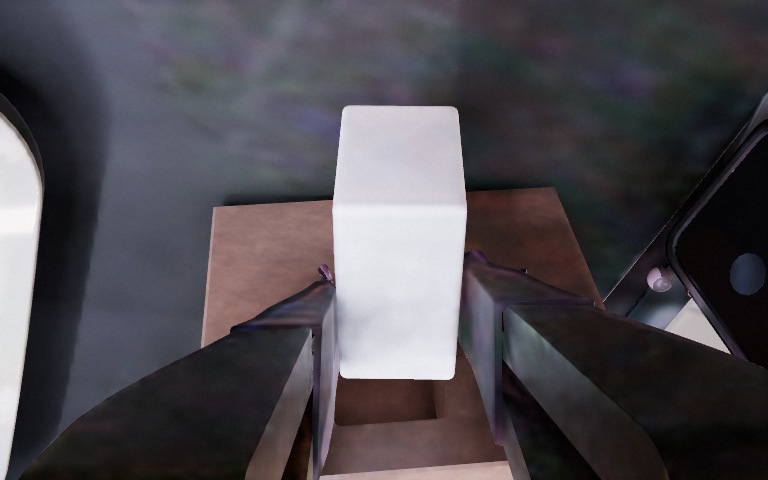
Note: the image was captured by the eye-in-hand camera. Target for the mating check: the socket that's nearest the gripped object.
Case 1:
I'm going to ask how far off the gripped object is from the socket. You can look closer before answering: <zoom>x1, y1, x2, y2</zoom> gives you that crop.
<zoom>220, 60, 620, 460</zoom>
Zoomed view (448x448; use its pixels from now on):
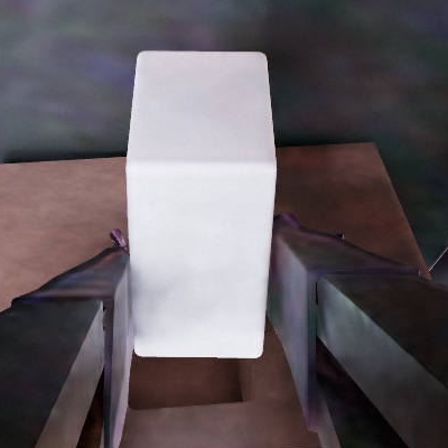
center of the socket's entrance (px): (183, 335)
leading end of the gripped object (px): (198, 292)
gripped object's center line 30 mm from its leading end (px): (201, 141)
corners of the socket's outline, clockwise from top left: (115, 278), (235, 270), (261, 400), (123, 411)
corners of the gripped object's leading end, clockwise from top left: (143, 231), (255, 233), (262, 361), (133, 359)
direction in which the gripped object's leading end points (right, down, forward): [0.00, 0.77, 0.63]
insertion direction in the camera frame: [0.00, 0.78, 0.63]
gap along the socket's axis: 10.0 mm
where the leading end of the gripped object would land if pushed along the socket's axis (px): (198, 334)
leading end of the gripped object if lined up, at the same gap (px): (183, 292)
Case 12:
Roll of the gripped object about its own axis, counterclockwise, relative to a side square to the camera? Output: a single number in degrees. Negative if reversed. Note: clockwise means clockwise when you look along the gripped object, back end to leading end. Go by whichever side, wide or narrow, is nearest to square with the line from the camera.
0
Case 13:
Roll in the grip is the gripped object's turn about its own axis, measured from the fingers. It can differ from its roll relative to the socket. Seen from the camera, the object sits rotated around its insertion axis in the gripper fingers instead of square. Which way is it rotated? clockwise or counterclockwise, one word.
clockwise
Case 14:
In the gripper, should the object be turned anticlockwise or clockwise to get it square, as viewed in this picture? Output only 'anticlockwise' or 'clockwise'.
anticlockwise
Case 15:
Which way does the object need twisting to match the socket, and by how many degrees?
Counterclockwise, 6°
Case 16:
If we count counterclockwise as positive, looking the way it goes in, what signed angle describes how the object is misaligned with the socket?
-6°
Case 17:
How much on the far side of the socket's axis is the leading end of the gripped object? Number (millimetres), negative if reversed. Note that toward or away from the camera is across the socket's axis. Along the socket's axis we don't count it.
+0.2
